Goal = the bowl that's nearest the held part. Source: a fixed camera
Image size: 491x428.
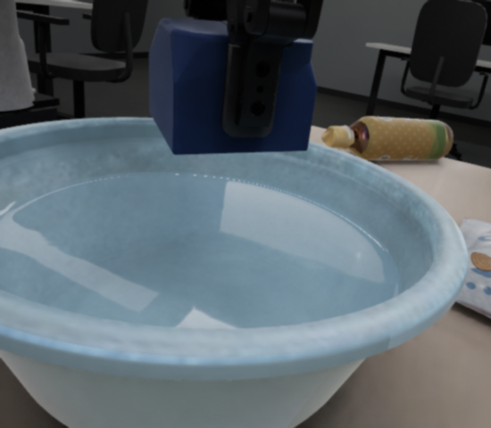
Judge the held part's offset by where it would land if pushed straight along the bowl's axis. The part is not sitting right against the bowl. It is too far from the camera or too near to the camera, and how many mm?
Too far from the camera, by 15.2 mm.
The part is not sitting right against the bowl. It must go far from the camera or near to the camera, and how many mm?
Near to the camera, by 15.2 mm.
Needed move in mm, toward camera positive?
15.2 mm
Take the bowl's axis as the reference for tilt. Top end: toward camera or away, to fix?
away
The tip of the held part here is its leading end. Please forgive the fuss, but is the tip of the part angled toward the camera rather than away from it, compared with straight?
No
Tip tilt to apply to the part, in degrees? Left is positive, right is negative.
+1.7°
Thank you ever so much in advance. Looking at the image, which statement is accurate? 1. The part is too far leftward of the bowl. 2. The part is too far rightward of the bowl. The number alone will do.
2
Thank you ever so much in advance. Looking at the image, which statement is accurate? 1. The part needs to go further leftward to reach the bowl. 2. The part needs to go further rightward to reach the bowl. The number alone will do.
1
